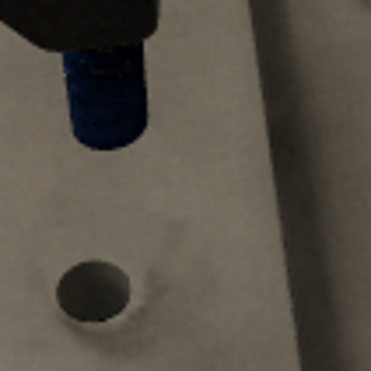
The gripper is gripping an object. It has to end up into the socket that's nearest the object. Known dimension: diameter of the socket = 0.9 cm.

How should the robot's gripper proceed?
Swing the object's top 3° closer to the camera, pivoting on its leading end. Shift the object 4.8 mm left and 4.2 mm closer to the camera. Then guide it straight in.

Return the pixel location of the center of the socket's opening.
(93, 290)

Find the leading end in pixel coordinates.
(110, 124)

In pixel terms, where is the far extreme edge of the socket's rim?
(89, 261)

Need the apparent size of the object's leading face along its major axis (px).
78 px

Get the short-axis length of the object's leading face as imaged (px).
54 px

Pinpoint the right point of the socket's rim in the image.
(130, 285)

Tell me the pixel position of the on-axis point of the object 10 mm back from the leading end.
(102, 56)

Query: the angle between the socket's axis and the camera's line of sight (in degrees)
33°

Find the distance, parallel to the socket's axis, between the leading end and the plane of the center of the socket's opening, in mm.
25.6 mm

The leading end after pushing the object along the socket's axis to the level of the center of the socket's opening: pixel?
(128, 257)
